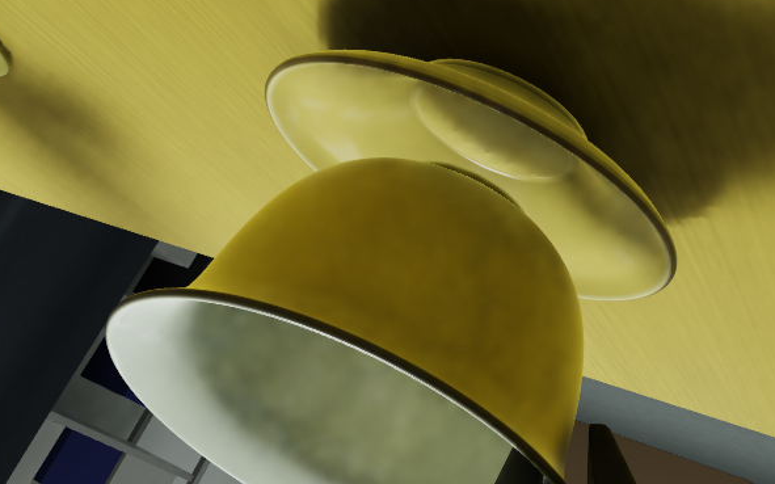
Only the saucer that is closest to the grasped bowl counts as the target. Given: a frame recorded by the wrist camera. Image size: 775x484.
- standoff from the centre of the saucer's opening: 5.6 mm
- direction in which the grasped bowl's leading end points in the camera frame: [0.35, -0.70, 0.62]
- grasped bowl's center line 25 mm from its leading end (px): (411, 312)
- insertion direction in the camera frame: [0.40, -0.82, 0.40]
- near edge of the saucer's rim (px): (500, 114)
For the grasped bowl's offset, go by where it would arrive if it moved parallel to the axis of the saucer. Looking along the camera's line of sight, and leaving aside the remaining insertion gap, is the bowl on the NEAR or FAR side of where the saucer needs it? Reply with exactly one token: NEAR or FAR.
NEAR
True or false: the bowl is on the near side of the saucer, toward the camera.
True
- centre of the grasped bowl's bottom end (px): (458, 214)
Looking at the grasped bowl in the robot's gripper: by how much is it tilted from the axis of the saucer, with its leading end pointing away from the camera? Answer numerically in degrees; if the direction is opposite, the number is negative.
+15
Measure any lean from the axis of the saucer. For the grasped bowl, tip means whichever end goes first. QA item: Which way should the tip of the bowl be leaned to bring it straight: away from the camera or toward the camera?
The tip should be leaned 15° toward the camera.
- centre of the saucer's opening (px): (461, 195)
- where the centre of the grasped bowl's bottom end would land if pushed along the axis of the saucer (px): (469, 192)
